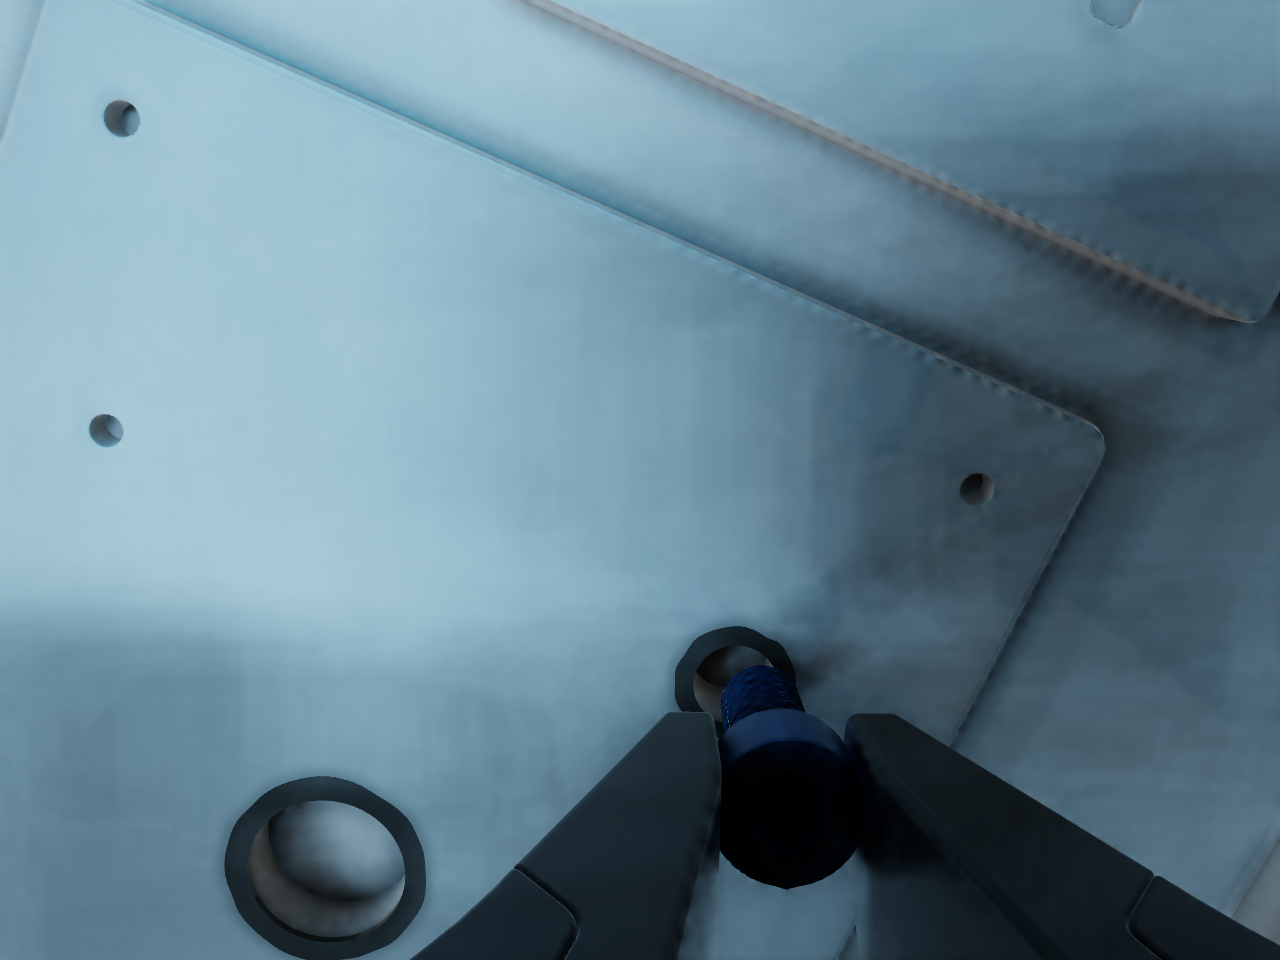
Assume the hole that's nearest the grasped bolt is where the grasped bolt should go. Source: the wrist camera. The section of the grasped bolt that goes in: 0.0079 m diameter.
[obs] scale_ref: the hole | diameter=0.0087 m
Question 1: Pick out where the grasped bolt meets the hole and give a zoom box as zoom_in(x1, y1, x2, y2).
zoom_in(540, 550, 920, 930)
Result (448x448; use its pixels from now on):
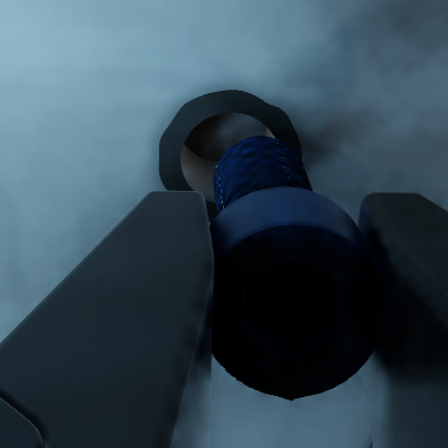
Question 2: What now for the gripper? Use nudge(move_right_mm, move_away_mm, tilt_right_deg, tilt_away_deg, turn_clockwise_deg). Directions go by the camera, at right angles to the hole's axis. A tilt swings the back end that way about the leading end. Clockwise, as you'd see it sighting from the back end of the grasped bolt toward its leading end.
nudge(-2.1, 0.1, 0, 5, 0)
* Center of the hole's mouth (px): (230, 159)
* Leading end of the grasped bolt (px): (259, 179)
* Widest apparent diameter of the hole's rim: 99 px
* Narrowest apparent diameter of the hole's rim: 92 px
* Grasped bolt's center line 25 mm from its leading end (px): (288, 295)
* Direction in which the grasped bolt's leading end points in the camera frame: [0.01, -0.14, 0.99]
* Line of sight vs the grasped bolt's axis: 19°
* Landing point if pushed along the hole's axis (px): (252, 153)
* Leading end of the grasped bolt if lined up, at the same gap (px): (235, 185)
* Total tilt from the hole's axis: 5°
